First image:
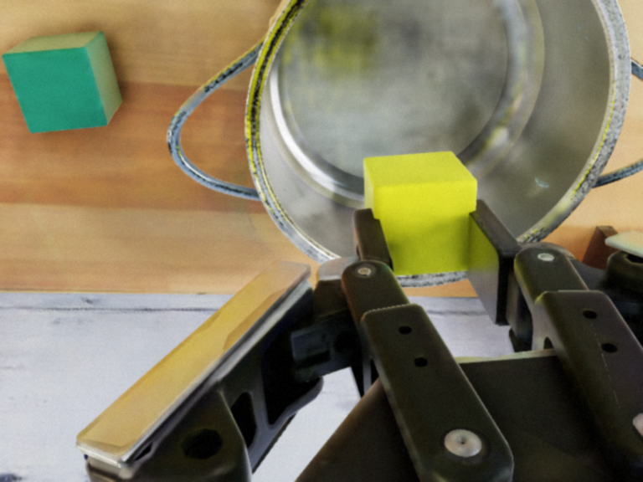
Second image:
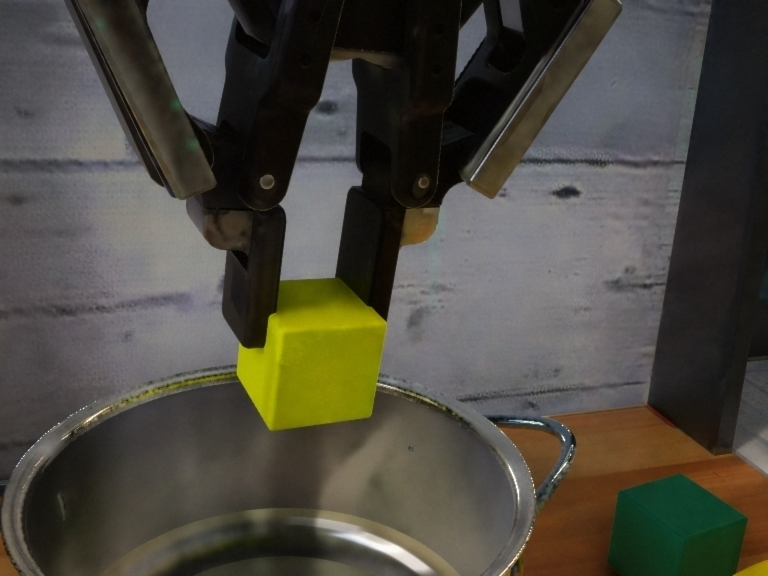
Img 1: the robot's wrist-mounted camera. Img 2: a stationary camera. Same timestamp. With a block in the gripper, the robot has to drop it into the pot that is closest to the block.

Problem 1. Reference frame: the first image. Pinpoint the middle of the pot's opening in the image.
[438, 131]

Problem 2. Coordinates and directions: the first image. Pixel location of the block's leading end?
[407, 195]

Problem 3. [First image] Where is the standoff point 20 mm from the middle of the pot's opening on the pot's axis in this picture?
[456, 155]

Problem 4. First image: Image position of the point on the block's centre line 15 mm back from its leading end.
[416, 212]

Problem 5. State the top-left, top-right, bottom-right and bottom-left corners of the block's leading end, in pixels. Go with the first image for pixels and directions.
[362, 156], [452, 149], [449, 231], [365, 237]

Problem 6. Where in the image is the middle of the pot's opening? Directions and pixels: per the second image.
[278, 473]

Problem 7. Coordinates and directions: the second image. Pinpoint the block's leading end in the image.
[302, 396]

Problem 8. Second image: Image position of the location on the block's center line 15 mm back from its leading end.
[308, 348]

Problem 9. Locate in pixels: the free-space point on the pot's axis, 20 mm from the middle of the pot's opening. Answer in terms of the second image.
[279, 403]

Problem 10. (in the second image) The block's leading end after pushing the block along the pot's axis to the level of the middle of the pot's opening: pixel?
[301, 434]

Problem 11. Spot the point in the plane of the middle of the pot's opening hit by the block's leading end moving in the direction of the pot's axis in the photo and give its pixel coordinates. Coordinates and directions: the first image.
[399, 180]

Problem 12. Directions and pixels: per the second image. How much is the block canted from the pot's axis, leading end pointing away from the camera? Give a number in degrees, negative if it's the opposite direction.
+5.1

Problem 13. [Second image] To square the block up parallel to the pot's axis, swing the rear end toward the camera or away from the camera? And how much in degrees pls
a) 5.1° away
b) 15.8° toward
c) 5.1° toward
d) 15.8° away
a

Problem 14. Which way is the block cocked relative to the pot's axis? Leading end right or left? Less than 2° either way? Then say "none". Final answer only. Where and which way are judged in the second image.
Left

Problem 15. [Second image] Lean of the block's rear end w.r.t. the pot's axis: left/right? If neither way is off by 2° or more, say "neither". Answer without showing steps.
Right

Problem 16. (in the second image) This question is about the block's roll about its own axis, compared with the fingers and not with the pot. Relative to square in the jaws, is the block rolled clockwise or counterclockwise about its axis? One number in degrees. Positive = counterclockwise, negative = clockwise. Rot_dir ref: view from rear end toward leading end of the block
-0.5

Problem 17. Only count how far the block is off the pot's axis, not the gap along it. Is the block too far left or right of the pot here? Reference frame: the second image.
right

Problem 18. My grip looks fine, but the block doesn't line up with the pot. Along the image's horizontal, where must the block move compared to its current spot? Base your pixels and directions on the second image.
To the left of it.

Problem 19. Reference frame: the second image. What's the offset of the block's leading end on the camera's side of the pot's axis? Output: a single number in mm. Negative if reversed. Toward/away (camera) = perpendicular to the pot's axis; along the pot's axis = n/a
-20.5

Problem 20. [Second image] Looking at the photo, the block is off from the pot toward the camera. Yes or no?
No
